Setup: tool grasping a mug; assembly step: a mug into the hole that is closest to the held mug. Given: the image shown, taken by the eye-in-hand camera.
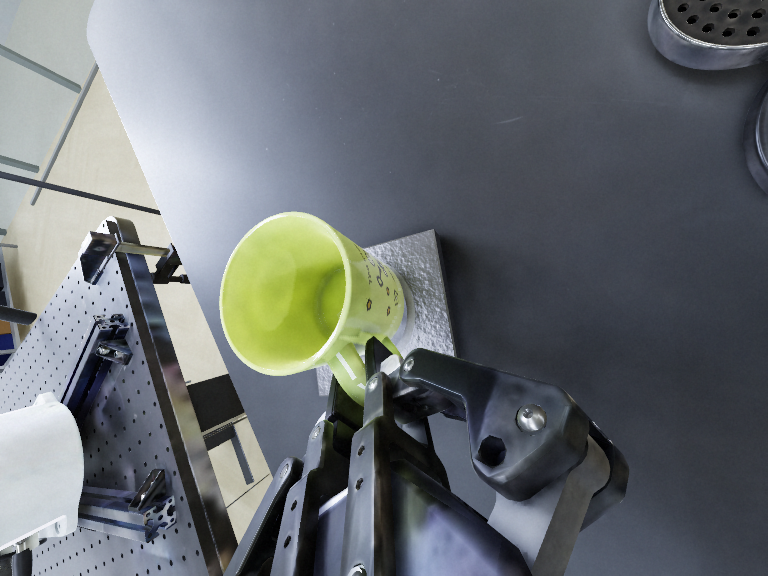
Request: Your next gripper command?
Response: Swing the mug's tail end 6.1° toward the bottom of the picture and 3.0° to the far side, pivoting on its leading end. Move the mug 7.4 mm toward the bottom of the picture and 1.4 mm to the far side. Then push it straight in.
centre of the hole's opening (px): x=361, y=312
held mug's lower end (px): x=358, y=304
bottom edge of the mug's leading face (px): x=360, y=354
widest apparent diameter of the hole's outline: 95 px
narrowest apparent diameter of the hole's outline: 84 px
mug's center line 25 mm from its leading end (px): x=344, y=302
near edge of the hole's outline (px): x=406, y=308
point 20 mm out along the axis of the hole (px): x=350, y=314
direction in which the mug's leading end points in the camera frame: [0.35, 0.14, 0.93]
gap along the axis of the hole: 7.6 mm
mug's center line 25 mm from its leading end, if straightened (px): x=343, y=305
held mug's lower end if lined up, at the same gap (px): x=357, y=313
